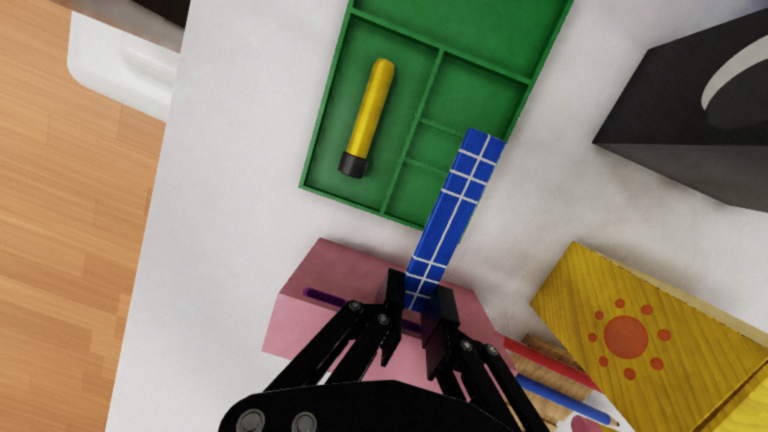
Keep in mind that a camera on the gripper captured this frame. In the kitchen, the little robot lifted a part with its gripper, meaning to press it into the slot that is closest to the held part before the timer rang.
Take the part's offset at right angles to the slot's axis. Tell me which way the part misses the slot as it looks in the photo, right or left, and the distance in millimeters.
Left, 0.8 millimeters

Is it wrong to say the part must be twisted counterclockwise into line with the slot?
Yes

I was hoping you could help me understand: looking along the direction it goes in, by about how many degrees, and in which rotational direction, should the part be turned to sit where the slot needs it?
8° clockwise

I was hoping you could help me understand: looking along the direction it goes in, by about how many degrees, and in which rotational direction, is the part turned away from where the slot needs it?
8° counterclockwise

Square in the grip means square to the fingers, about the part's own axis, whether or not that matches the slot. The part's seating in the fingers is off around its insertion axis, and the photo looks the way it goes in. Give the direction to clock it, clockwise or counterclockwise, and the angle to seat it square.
clockwise, 8°

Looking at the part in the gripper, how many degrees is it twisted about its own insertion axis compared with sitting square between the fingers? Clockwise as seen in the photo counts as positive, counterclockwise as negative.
-8°

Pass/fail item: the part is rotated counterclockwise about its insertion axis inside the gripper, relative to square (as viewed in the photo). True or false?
True

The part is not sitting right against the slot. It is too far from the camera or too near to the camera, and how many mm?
Too near to the camera, by 4.4 mm.

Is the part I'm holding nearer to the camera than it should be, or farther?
It's nearer than it should be.
